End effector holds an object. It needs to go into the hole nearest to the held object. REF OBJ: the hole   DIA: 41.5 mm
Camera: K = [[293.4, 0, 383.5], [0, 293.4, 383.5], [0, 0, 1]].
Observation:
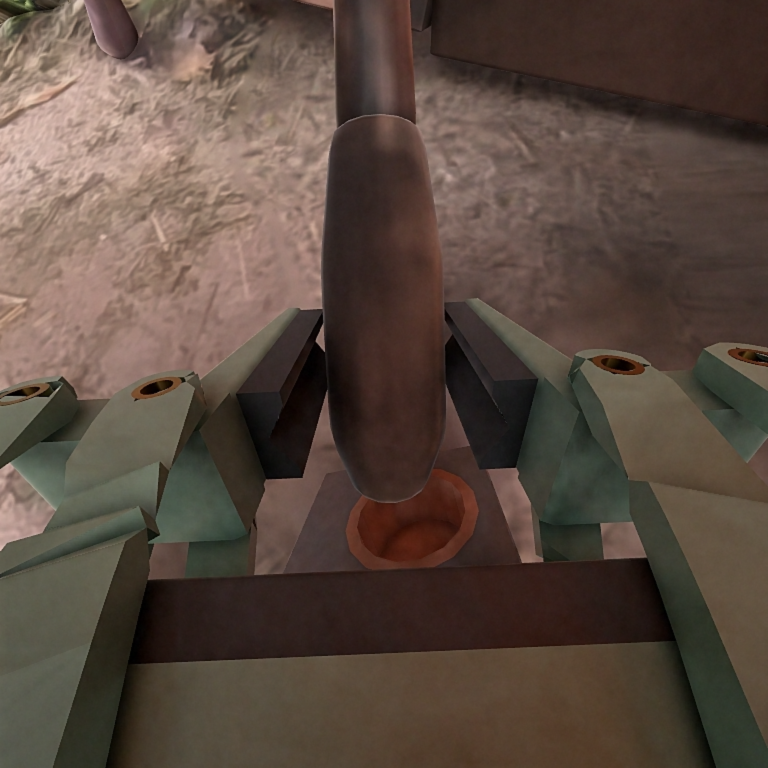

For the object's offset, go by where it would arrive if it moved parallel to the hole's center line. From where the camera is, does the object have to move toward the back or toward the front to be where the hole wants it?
front
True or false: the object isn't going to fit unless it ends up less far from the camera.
True
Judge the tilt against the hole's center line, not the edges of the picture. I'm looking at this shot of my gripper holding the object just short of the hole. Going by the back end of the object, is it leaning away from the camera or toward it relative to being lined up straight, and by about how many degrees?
Toward the camera, 4°
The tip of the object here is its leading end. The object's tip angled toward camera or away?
away
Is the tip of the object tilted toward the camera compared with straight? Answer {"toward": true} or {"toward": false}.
{"toward": false}
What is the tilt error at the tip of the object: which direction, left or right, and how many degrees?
Left, 14°
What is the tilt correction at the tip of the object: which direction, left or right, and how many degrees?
Right, 14°
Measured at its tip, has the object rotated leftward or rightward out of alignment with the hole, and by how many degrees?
Leftward, 14°
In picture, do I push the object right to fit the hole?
Yes
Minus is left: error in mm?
-3.0 mm
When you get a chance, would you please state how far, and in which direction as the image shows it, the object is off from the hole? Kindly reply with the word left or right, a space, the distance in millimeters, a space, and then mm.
left 3.0 mm
